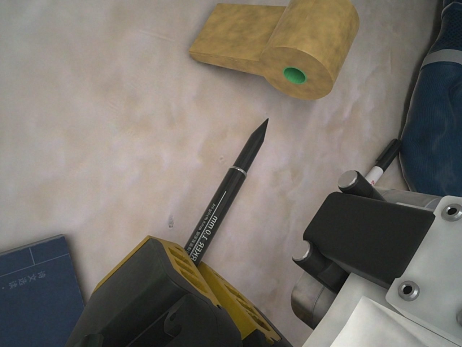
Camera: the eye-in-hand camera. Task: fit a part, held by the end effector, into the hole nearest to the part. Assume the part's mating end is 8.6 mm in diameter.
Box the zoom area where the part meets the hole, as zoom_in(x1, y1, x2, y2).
zoom_in(210, 30, 350, 170)
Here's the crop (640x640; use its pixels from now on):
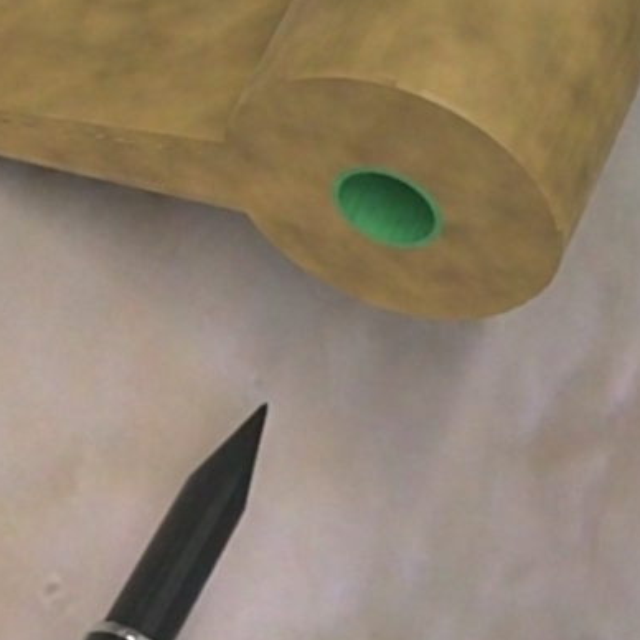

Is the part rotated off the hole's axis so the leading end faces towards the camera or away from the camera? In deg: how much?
away, 9 degrees

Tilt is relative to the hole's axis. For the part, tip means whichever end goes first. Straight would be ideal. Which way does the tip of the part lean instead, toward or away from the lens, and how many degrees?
Away from the lens, 9°

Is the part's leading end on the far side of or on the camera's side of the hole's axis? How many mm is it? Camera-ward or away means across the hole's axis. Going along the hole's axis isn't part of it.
far side, 7.7 mm

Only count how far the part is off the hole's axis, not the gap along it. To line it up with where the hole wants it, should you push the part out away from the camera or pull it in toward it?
Pull in
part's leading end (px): [267, 402]
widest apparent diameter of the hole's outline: 104 px
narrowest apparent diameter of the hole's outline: 61 px
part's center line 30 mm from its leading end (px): [165, 583]
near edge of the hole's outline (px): [400, 179]
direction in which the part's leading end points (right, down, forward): [0.45, -0.79, 0.42]
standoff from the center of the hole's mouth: 28.1 mm
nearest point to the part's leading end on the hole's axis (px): [299, 386]
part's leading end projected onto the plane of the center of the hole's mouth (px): [352, 230]
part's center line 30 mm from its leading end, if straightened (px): [168, 601]
